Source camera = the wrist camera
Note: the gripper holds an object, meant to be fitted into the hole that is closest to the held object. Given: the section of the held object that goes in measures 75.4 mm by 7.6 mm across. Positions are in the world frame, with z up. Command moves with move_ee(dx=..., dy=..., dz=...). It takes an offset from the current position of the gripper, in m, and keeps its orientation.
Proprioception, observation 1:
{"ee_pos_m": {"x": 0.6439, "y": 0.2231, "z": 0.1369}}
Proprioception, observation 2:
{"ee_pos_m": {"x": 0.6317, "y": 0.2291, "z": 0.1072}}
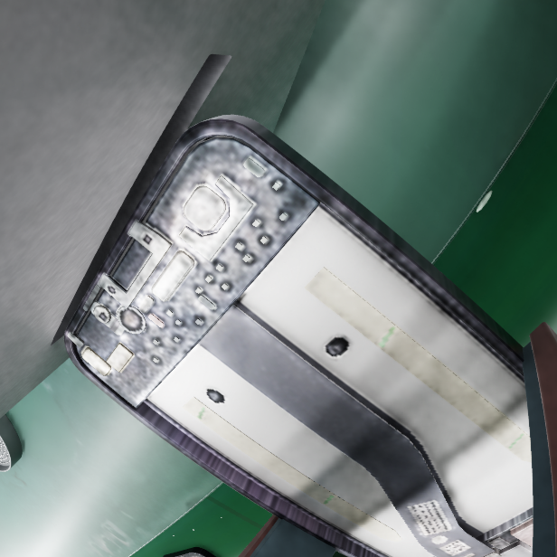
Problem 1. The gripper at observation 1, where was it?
{"x": 0.6439, "y": 0.2231, "z": 0.1369}
